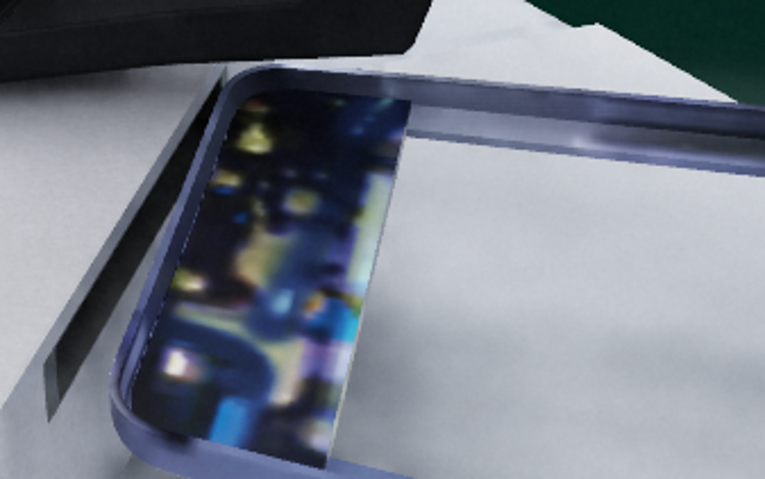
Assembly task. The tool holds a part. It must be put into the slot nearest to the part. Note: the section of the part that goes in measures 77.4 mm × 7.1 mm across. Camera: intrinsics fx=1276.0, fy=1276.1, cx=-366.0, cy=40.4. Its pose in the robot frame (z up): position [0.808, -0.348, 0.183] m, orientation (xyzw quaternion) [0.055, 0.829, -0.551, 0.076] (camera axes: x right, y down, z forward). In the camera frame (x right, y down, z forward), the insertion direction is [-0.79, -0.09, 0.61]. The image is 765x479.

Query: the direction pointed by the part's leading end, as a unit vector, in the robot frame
[0.81, -0.59, 0.01]
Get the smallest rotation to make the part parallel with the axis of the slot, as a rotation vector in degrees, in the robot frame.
[0, 0, -1]
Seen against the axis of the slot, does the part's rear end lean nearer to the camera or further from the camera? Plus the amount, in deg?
1 deg further
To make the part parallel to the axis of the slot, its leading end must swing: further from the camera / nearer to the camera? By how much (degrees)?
1 deg further
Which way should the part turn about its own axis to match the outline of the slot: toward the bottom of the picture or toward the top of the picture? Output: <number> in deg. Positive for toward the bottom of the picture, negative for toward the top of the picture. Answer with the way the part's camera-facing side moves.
-11
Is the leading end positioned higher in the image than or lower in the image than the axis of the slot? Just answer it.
Lower
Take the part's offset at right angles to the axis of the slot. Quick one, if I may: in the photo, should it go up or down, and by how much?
Up, 1.7 mm
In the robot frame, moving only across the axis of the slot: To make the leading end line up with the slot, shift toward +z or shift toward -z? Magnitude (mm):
1.5 mm +z
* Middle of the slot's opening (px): (151, 216)
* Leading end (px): (171, 232)
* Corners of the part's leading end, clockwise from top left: (225, 72), (228, 106), (103, 428), (98, 393)
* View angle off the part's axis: 77 deg
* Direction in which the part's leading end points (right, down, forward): [-0.80, -0.09, 0.59]
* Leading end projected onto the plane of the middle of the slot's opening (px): (150, 228)
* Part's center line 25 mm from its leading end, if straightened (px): (366, 266)
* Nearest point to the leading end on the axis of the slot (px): (172, 220)
